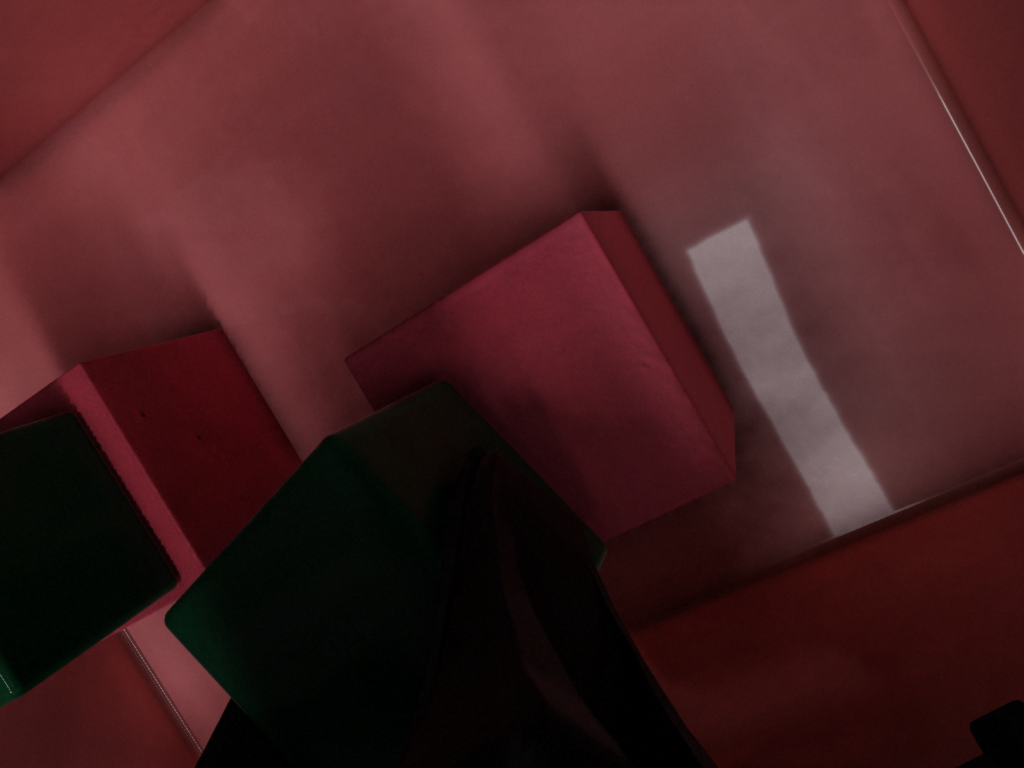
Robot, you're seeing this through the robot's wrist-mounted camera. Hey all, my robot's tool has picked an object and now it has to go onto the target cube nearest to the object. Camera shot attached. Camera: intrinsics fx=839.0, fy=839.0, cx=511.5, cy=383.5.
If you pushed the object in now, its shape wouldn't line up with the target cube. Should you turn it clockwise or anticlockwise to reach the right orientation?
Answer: Turn it clockwise.

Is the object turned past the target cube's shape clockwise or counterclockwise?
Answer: counterclockwise

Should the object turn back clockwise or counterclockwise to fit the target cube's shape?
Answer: clockwise

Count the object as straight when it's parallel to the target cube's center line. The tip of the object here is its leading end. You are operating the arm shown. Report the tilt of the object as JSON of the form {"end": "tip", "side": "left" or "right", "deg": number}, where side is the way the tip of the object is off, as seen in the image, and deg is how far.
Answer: {"end": "tip", "side": "right", "deg": 2}

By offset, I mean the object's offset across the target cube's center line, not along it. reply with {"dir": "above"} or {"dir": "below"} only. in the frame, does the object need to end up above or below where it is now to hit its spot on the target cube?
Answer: {"dir": "above"}

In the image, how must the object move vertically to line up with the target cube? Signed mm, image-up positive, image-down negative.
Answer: +25 mm

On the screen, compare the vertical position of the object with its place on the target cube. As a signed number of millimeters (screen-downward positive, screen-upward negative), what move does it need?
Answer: -25 mm

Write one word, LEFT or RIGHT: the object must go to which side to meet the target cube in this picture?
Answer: RIGHT

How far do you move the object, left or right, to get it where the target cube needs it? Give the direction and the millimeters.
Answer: 16 mm right

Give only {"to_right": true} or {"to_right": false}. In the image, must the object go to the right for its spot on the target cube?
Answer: {"to_right": true}

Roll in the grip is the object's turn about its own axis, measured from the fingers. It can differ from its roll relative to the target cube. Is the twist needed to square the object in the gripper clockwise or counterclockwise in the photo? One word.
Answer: clockwise
